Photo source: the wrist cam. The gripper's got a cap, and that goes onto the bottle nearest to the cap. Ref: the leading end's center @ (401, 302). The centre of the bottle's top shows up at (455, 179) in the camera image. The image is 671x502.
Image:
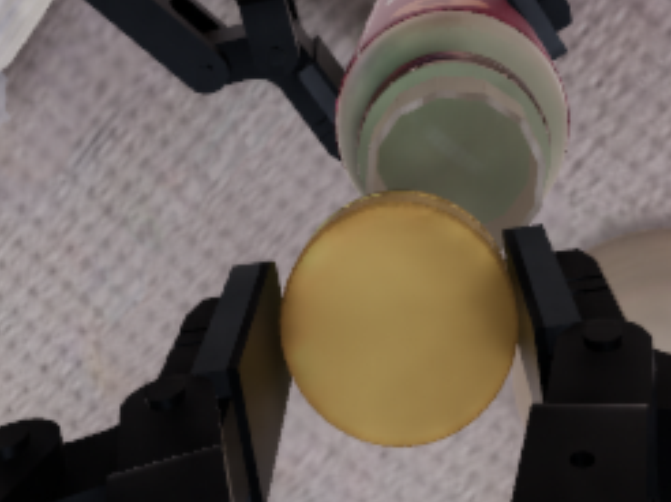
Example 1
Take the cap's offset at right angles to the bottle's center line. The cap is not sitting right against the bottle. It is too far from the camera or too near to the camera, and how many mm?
Too far from the camera, by 19.3 mm.
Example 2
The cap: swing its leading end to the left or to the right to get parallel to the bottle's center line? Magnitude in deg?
0 degrees
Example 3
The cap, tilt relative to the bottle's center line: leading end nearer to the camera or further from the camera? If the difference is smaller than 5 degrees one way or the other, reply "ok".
Further
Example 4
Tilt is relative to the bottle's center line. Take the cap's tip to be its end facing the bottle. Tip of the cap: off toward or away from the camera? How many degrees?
Away, 14°
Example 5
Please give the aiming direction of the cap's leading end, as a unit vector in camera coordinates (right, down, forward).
[0.04, 0.10, 0.99]
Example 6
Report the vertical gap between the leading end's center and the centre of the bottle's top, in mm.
11.3 mm
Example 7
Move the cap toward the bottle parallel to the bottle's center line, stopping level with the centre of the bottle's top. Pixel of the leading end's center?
(403, 275)
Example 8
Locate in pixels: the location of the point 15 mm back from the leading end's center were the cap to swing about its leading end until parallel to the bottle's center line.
(398, 343)
